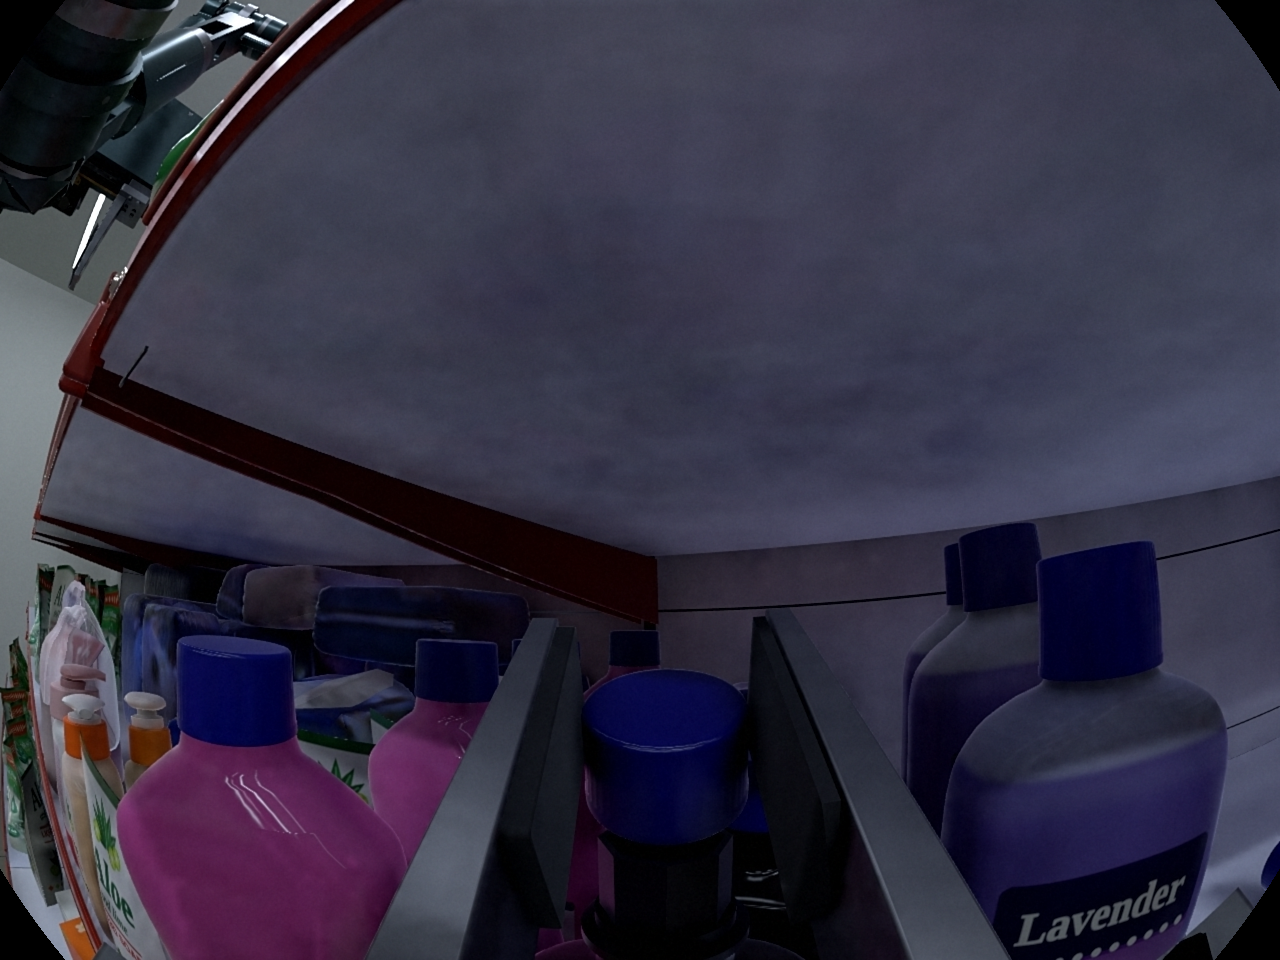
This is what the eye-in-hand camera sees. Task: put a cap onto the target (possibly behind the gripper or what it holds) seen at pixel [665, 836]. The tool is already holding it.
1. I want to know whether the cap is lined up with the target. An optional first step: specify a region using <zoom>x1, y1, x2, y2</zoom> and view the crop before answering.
<zoom>570, 660, 870, 960</zoom>
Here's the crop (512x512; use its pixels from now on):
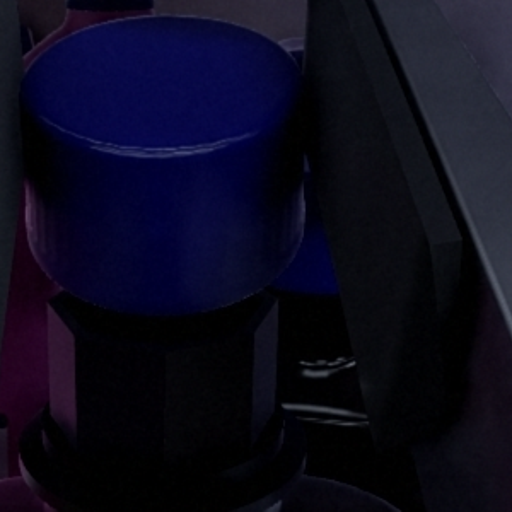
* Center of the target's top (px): (163, 302)
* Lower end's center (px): (165, 223)
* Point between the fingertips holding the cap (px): (160, 31)
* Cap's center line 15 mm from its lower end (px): (162, 108)
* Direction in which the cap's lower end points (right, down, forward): [0.04, 0.99, 0.10]
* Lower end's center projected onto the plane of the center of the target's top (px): (165, 286)
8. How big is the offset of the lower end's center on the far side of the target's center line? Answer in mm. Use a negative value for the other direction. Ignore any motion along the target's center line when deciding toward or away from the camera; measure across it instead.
4.2
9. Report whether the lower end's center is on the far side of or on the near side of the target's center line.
Far side
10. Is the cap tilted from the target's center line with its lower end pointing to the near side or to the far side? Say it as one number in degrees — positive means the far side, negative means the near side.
21
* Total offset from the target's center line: 4.2 mm
